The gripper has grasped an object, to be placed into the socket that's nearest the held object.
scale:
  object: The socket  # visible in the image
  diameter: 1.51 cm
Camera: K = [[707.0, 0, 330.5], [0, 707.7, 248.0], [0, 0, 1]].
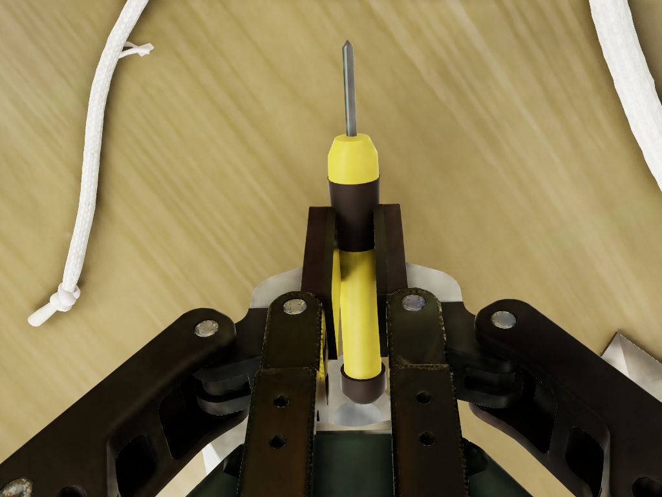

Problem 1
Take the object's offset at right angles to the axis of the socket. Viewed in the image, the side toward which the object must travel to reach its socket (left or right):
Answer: Left
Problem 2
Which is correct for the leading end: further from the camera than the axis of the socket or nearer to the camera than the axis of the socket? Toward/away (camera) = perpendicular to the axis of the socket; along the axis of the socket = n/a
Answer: Further
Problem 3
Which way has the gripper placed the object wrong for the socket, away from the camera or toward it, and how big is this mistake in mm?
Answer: Away from the camera, 2 mm.
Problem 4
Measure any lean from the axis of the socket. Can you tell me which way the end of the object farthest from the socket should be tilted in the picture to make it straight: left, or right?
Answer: Right
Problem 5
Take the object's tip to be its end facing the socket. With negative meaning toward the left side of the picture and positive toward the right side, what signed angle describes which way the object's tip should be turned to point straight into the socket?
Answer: -4°
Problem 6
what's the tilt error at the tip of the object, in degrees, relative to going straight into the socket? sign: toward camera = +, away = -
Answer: +16°
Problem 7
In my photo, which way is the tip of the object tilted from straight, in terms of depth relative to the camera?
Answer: Toward the camera
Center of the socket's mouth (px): [358, 419]
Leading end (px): [364, 394]
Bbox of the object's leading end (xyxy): [344, 383, 383, 406]
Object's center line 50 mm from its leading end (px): [356, 242]
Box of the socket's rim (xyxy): [333, 400, 382, 439]
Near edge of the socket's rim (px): [357, 440]
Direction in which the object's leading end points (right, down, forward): [0.06, 0.92, 0.38]
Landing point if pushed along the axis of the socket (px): [363, 414]
